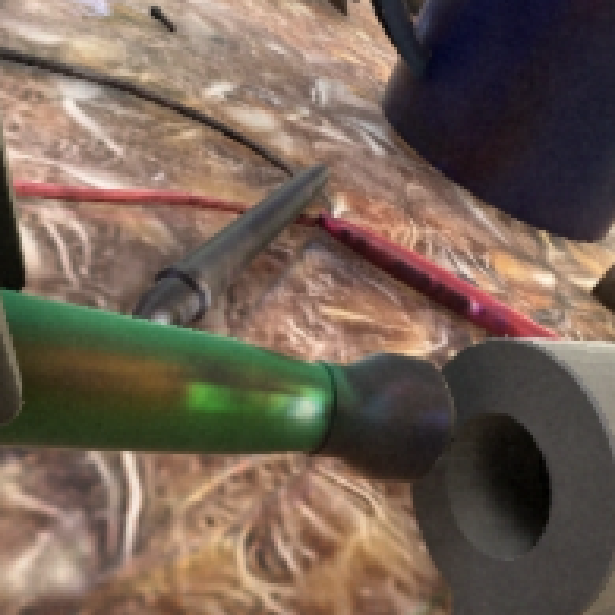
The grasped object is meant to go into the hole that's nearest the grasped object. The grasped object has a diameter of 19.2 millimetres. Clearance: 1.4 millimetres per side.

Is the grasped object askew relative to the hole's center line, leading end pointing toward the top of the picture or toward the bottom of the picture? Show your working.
Leading end at (427, 422)
30 mm back along its center line: (236, 398)
If it were straight, that would be at (235, 436)
The difference has a component of 36.5 px toward the top of the picture
At about 8.09 px/mm, that's 36.5 / 8.09 = 4.5 mm
Its back end leans asin(4.5 / 30) = 9° that way, so its leading end points toward the bottom of the picture
Answer: down
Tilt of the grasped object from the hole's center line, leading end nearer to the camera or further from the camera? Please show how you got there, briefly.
If it were straight, the grasped object would be seen about 53° from end-on
It's seen about 52° from end-on
Its back end leans 53 - 52 = 1° nearer to the camera, so its leading end points further from the camera
Answer: further
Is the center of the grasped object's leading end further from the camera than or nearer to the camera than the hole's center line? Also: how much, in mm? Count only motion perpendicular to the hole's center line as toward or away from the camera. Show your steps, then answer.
Leading end at (427, 422), hole at (492, 485)
Gap along the axis ≈ 4.4 mm
Pushed straight in, it lands at (449, 420)
Its miss has a component of 35.3 px further from the camera
Scale that way ≈ 4.27 px/mm
Offset = 35.3 / 4.27 = 8.3 mm
Answer: further, 8.3 mm
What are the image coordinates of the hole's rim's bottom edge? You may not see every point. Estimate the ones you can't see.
(501, 560)
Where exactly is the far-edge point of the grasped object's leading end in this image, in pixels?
(398, 428)
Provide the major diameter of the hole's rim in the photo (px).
150 px
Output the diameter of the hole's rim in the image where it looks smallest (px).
104 px
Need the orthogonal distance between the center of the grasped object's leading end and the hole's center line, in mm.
13.6 mm
